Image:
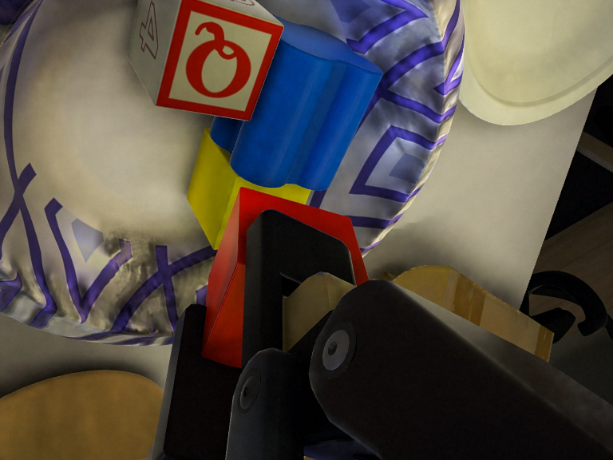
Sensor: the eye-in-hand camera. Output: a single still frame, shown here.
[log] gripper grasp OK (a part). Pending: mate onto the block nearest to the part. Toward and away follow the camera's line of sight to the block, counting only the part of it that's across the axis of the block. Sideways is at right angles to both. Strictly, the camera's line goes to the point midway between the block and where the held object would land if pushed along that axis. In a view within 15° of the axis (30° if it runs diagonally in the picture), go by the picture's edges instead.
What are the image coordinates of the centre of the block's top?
(265, 214)
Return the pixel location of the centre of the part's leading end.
(277, 247)
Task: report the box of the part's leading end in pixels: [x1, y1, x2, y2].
[208, 185, 350, 298]
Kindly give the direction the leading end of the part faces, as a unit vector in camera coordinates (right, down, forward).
[-0.09, -0.57, 0.82]
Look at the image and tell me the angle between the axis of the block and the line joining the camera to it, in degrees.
47°
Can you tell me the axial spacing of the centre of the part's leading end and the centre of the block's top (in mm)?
28.6 mm
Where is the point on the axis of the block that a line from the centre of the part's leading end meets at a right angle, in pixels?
(306, 274)
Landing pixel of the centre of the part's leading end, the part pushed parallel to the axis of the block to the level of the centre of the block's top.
(236, 184)
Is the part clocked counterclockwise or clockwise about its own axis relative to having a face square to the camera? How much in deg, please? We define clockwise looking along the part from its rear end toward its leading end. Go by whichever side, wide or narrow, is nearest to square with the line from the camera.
clockwise, 23°
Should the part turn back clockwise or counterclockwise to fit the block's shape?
counterclockwise
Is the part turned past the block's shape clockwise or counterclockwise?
clockwise
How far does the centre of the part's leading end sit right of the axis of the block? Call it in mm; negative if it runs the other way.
-2.2
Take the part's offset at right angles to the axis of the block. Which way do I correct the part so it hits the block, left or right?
right
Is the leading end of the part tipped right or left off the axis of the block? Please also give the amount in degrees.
right, 17°
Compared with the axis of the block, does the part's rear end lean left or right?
left
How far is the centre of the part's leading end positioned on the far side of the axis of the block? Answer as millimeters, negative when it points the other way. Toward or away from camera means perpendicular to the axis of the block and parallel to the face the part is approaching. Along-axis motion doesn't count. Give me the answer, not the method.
-17.6
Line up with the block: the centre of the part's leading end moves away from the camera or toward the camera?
away
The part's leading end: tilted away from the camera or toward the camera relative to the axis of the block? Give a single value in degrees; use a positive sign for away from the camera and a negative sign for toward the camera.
18
